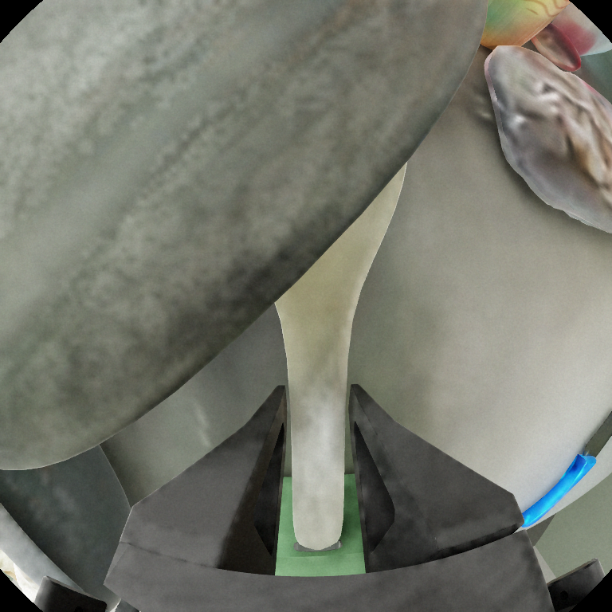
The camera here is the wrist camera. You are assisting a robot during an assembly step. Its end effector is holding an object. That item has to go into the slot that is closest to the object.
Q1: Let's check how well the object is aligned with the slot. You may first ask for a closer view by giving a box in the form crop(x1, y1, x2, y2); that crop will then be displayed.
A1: crop(230, 460, 370, 600)
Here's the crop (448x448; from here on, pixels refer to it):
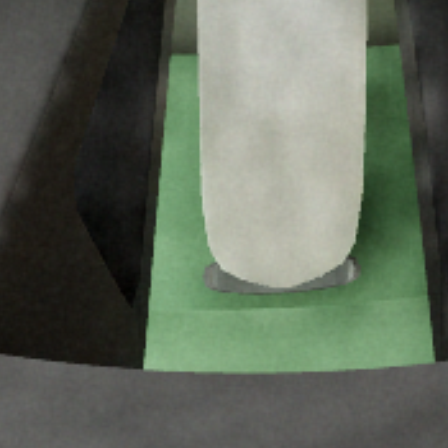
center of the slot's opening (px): (281, 273)
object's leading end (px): (282, 271)
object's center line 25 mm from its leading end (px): (282, 198)
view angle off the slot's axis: 31°
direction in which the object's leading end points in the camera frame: [0.02, 0.99, 0.15]
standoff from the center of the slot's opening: 3.4 mm
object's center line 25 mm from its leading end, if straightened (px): (281, 199)
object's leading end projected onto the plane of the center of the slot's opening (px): (282, 279)

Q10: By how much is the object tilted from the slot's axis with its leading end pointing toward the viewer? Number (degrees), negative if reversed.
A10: 1

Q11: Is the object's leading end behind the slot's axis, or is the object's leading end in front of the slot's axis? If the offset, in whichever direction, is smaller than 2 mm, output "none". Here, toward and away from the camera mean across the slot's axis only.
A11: none
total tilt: 1°
